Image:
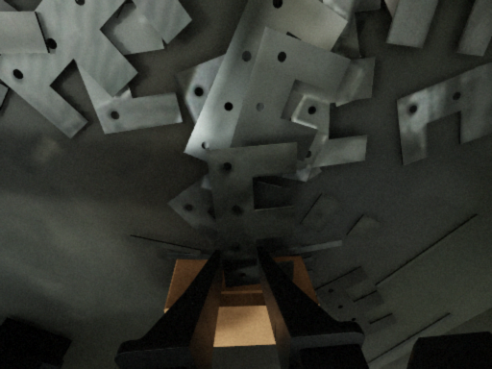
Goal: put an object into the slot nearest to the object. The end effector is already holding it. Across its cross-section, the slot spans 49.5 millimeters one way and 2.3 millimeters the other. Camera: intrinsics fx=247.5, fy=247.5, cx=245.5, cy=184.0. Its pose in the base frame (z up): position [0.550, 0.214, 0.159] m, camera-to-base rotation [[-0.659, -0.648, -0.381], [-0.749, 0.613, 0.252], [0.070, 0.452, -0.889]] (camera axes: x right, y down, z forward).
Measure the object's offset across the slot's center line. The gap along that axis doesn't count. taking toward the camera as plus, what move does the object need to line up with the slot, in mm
+2.5 mm

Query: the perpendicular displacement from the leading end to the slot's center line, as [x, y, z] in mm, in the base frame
[2.2, 2.3, 2.0]

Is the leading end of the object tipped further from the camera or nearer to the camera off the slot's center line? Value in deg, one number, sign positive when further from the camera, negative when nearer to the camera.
1

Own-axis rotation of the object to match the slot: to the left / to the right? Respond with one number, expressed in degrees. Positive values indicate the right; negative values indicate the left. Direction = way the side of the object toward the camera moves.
-1

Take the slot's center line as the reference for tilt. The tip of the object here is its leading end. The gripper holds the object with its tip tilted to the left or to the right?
The tip is tilted to the right.

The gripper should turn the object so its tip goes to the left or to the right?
So the tip goes to the left.

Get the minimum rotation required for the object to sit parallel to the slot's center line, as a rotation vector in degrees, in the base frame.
[0, 0, -6]

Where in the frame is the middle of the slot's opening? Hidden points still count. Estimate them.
(255, 291)

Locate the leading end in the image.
(259, 283)

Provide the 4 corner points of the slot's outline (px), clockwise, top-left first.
(220, 291), (288, 289), (289, 292), (220, 294)

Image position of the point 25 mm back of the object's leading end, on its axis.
(258, 256)

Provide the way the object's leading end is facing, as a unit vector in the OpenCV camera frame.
[0.07, 0.89, 0.45]

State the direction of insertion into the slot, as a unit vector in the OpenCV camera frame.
[-0.04, 0.89, 0.45]

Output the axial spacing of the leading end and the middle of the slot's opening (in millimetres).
6.4

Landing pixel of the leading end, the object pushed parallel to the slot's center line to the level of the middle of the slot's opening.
(259, 289)
